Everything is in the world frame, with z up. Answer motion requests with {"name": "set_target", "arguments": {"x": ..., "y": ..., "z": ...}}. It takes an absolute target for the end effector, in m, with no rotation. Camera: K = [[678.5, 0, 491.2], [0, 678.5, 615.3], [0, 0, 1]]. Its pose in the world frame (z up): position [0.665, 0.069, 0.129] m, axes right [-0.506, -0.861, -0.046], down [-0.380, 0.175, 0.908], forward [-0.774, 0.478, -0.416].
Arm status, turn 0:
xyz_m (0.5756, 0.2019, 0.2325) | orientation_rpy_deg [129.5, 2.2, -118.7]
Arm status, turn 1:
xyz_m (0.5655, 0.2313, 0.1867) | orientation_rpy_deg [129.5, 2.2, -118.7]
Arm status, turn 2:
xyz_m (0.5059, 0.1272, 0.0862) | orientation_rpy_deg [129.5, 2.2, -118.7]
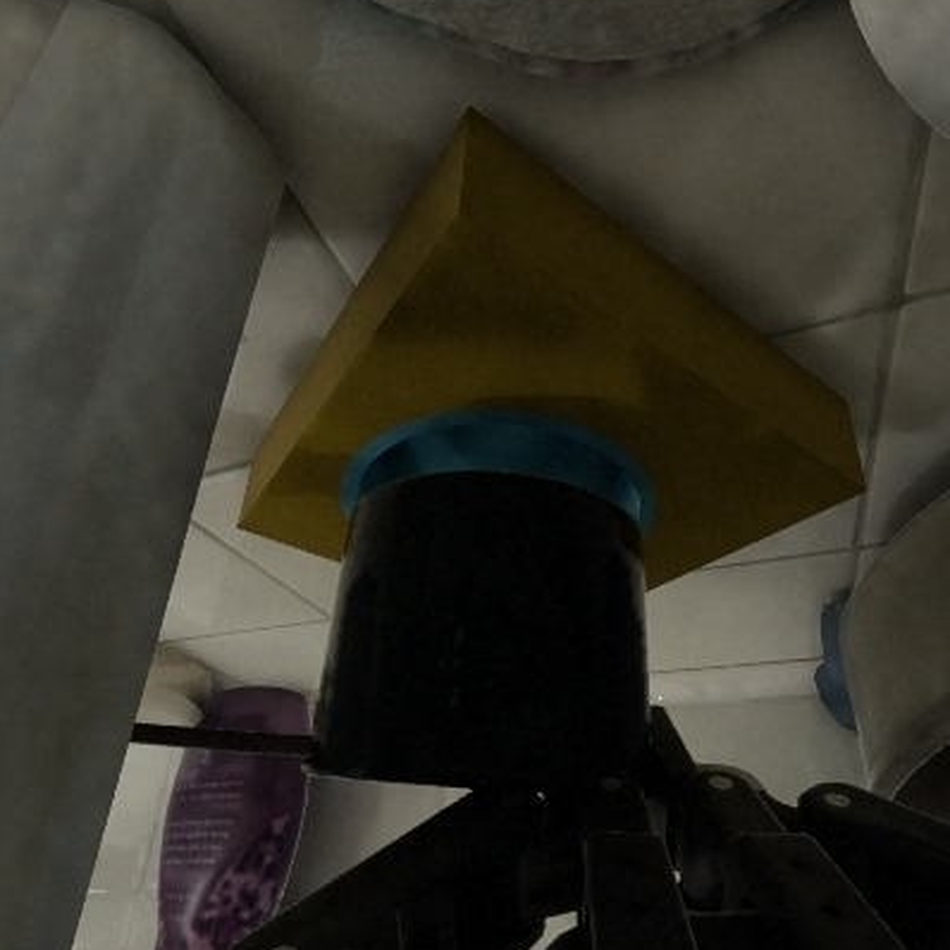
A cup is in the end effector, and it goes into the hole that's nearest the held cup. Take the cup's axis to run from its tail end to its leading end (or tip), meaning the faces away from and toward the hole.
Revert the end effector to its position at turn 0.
{"name": "set_target", "arguments": {"x": 0.5756, "y": 0.2019, "z": 0.2325}}
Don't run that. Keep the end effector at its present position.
{"name": "set_target", "arguments": {"x": 0.5059, "y": 0.1272, "z": 0.0862}}
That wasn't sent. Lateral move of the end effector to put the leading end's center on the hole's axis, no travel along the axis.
{"name": "set_target", "arguments": {"x": 0.4944, "y": 0.1342, "z": 0.0862}}
